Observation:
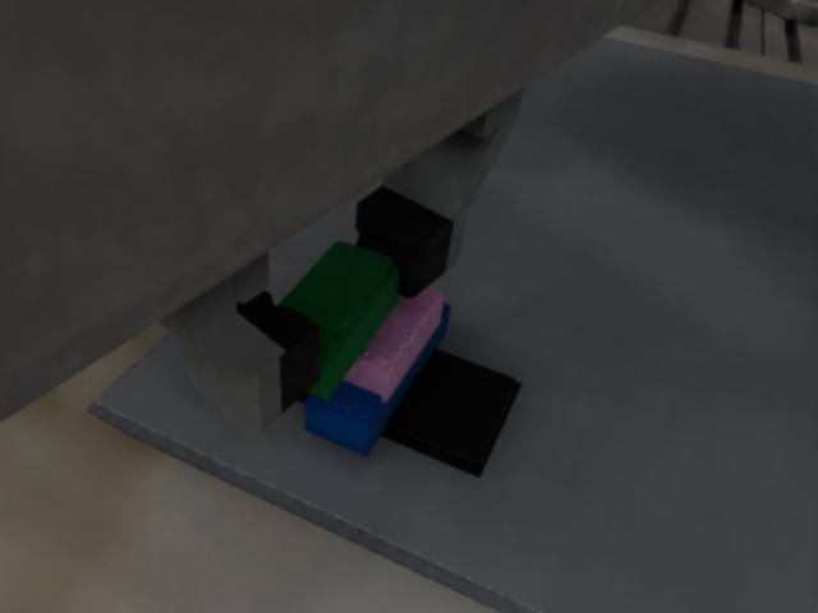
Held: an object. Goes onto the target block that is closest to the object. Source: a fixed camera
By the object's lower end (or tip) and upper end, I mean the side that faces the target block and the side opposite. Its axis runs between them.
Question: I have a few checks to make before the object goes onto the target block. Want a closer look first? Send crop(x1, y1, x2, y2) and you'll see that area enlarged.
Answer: crop(80, 140, 520, 580)
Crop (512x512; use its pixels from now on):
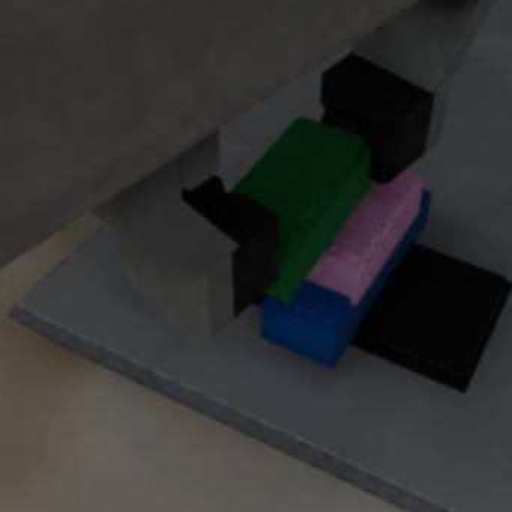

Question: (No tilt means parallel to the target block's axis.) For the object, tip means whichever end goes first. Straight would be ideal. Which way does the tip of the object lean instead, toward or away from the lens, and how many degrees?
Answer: Away from the lens, 3°

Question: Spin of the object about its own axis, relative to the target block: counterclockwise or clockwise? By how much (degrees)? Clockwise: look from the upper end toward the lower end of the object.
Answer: 1 deg counterclockwise

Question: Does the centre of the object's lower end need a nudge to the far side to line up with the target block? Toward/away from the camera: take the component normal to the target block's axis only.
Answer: yes

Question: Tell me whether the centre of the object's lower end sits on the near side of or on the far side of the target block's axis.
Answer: near side

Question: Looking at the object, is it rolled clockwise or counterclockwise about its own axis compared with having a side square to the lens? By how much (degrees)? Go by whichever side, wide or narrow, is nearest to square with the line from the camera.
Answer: 30 deg clockwise

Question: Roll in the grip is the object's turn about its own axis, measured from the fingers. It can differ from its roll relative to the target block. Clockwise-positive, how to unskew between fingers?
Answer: +12°

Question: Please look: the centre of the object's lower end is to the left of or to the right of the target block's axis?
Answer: left

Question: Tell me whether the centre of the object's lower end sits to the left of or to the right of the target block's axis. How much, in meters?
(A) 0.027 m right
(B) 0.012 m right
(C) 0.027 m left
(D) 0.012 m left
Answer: D

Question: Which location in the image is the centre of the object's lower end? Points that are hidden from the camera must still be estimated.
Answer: [293, 223]

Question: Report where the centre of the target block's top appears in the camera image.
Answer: [359, 199]

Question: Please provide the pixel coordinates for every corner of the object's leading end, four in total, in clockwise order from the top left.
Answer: [297, 157], [372, 184], [288, 302], [202, 268]

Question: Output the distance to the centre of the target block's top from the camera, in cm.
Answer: 15.1 cm

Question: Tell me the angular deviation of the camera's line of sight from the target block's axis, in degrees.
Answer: 50

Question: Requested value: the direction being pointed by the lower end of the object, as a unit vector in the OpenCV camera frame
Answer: [-0.07, 0.74, 0.67]

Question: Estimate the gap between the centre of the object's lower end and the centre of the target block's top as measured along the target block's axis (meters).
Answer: 0.007

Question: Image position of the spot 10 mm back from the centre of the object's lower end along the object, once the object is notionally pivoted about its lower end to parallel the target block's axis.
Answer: [294, 178]

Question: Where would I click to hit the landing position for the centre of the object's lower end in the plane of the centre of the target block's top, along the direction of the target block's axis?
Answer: [292, 250]

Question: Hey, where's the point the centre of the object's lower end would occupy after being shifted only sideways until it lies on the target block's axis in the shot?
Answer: [361, 173]

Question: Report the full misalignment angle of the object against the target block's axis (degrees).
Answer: 4
